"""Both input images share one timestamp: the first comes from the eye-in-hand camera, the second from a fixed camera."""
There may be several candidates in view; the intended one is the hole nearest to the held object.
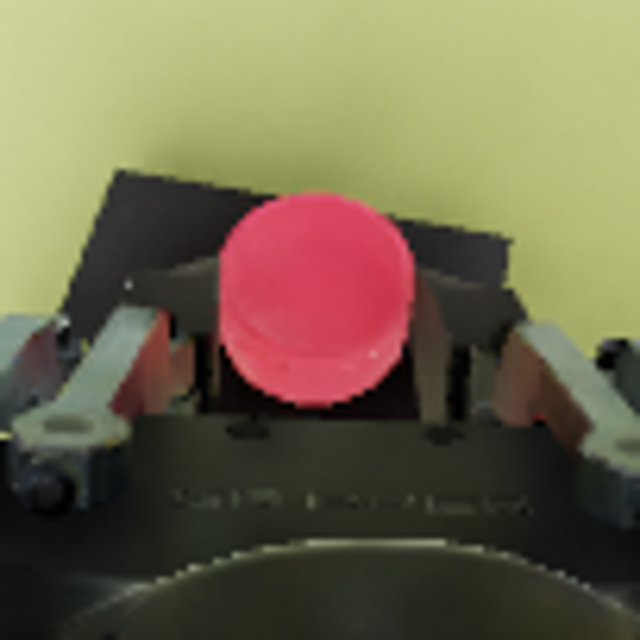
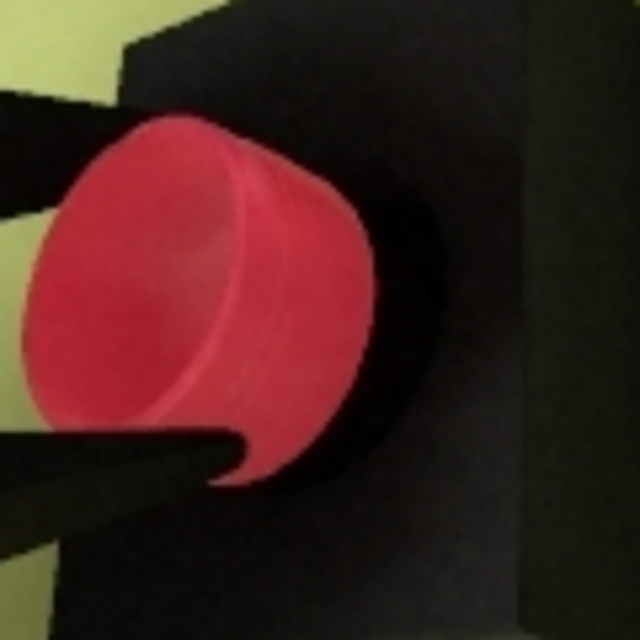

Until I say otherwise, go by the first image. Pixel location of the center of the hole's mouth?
(309, 316)

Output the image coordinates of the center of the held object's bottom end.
(313, 326)

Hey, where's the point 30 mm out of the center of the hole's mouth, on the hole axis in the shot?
(313, 206)

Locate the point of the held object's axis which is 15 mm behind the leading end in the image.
(315, 281)

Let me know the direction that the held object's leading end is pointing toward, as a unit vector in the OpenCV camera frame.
[0.02, 0.55, 0.84]

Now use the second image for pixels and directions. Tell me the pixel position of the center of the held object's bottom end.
(263, 333)

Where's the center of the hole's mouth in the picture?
(296, 321)

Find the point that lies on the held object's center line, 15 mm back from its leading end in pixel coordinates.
(149, 286)

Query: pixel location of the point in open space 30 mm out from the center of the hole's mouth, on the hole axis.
(78, 201)

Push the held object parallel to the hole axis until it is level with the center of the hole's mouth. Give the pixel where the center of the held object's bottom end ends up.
(272, 337)

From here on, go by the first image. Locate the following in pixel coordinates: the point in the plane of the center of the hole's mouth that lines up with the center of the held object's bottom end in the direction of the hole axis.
(312, 331)

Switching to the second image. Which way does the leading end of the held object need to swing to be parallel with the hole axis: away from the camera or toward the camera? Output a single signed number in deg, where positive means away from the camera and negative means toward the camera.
3

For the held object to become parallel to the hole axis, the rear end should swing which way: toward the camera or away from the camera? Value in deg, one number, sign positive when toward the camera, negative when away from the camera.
3

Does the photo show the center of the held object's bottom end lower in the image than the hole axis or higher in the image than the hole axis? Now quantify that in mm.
Lower, 2.6 mm

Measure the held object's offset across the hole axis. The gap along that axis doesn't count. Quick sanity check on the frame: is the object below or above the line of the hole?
Below

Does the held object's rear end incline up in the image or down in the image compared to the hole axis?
Down

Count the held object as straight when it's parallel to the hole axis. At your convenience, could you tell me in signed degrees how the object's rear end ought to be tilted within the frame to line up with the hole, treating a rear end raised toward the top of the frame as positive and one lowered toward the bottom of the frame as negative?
+4°
